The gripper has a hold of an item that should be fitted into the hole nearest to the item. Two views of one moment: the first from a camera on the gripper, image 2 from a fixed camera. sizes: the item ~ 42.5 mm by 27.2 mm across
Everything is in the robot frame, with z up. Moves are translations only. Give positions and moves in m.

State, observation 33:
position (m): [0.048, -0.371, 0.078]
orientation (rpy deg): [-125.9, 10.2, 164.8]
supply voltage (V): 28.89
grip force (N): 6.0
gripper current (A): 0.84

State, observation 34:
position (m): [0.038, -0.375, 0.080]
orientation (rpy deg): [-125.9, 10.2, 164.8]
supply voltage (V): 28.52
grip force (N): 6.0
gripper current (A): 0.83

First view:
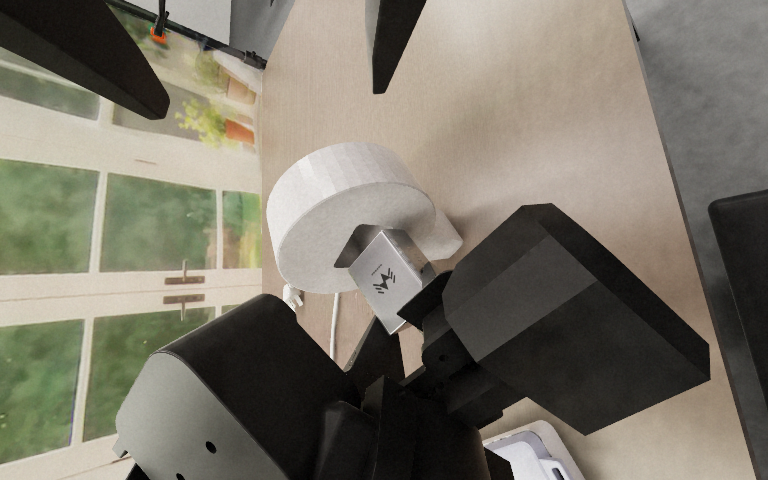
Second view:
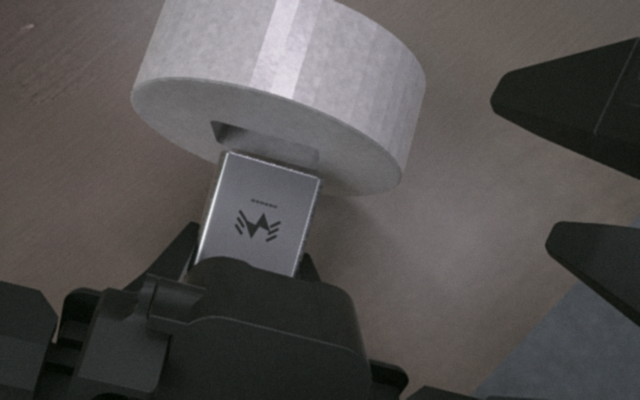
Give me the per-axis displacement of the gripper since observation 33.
[-0.010, -0.004, 0.002]
